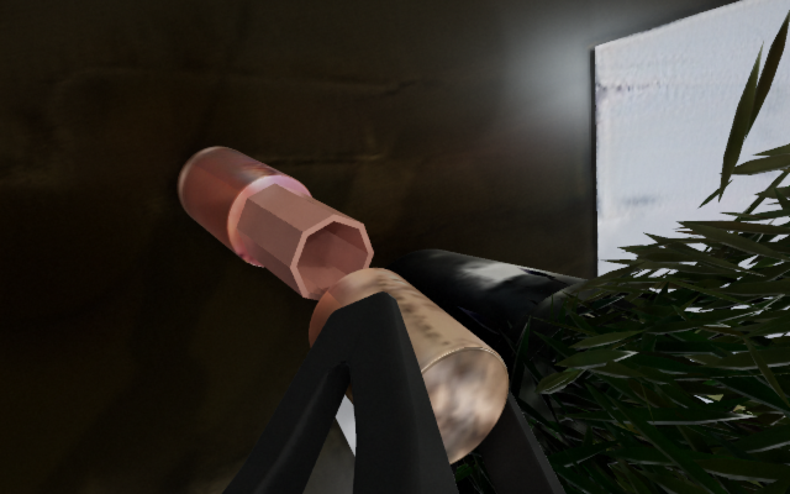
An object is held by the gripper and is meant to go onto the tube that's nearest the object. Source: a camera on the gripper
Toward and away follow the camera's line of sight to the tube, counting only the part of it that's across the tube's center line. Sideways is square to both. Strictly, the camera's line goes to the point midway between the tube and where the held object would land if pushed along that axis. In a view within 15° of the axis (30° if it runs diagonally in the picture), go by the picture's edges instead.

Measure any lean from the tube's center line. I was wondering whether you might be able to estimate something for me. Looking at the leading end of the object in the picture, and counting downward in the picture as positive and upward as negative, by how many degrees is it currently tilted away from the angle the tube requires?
-5°
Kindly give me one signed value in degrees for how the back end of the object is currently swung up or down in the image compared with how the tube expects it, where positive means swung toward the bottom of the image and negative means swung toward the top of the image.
+5°
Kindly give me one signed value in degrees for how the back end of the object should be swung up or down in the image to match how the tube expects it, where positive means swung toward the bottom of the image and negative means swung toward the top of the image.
-5°
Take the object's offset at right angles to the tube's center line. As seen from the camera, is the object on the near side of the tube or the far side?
far
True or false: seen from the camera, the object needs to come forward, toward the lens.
True
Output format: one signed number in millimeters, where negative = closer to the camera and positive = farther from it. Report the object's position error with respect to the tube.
10.9
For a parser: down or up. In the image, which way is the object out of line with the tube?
down
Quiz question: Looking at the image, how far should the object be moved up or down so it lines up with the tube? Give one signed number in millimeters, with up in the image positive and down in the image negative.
+7.5 mm
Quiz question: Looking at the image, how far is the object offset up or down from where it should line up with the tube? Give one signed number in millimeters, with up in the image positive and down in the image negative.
-7.5 mm
